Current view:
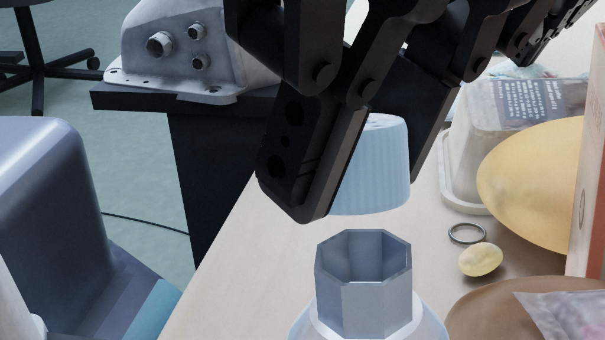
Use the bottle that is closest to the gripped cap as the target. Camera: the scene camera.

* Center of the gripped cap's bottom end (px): (350, 198)
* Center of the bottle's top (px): (363, 255)
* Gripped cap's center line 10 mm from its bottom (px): (349, 164)
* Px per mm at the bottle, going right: 3.6
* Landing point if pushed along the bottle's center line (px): (351, 231)
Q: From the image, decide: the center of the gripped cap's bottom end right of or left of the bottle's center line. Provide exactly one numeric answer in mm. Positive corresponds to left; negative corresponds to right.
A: 2.8
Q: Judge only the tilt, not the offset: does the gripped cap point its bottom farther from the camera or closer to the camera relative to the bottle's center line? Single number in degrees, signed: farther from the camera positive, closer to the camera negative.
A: -16
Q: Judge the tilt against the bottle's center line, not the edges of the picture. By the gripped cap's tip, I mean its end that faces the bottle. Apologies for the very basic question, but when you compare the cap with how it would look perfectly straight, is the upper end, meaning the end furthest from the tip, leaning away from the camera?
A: Yes
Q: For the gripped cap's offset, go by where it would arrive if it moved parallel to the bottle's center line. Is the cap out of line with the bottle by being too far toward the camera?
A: No
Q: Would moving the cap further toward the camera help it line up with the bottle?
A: Yes
